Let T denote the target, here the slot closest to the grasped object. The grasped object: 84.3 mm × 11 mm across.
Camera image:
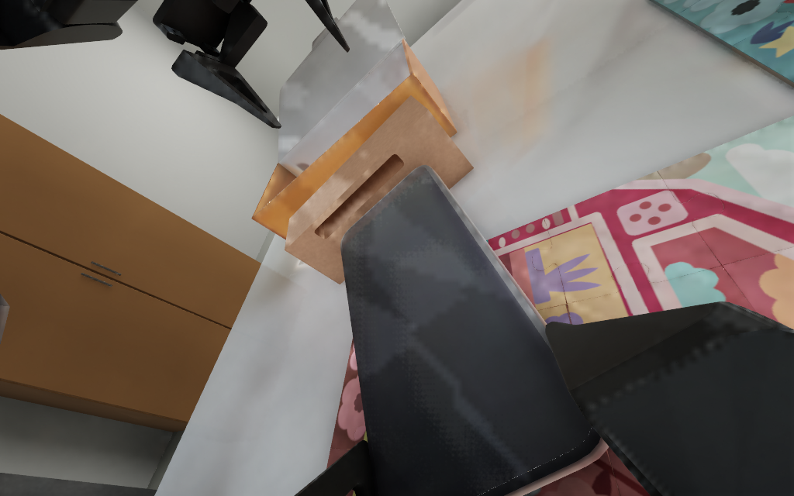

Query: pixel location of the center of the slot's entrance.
[357, 199]

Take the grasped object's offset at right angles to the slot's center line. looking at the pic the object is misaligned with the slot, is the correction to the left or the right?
to the left

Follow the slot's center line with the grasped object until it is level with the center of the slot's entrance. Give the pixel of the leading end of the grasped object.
[381, 197]

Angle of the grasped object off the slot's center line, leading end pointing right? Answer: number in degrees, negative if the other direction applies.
-1

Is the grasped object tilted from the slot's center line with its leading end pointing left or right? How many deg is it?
1° left

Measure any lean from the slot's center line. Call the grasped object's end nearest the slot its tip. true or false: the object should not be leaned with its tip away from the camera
false

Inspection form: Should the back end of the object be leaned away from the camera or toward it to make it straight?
The back end should be leaned 4° toward the camera.

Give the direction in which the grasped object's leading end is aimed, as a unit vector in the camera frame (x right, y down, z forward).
[-0.22, -0.62, 0.76]

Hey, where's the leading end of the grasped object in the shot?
[383, 204]

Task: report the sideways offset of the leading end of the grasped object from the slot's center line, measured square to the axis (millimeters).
17
